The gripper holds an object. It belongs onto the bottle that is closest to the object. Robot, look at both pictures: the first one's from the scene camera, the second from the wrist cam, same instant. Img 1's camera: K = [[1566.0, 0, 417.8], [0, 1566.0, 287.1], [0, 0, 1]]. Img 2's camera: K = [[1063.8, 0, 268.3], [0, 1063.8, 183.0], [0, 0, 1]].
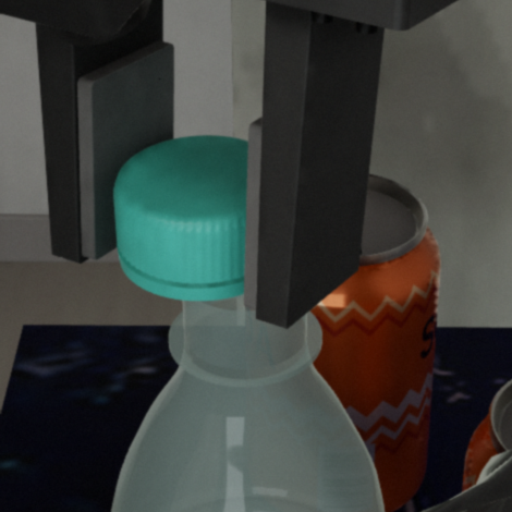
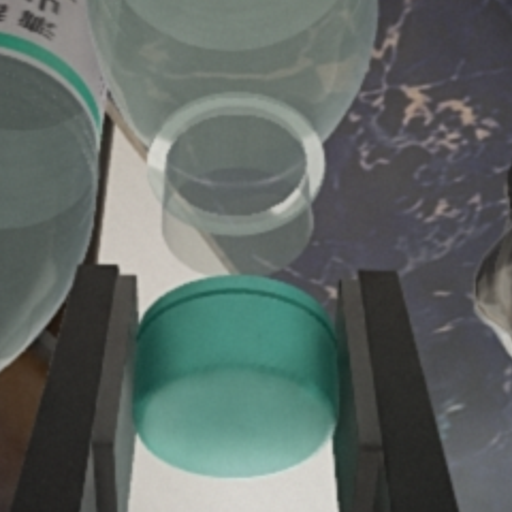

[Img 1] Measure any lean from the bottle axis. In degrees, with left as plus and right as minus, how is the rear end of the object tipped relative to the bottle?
+2°

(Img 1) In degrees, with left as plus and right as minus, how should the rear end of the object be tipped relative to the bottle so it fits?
-2°

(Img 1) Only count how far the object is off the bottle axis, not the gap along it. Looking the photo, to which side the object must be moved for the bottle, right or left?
Right

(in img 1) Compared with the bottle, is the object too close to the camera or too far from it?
Too close

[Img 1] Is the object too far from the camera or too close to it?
Too close to the camera, by 11.5 mm.

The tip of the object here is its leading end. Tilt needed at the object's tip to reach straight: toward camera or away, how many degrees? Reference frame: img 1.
Toward, 2°
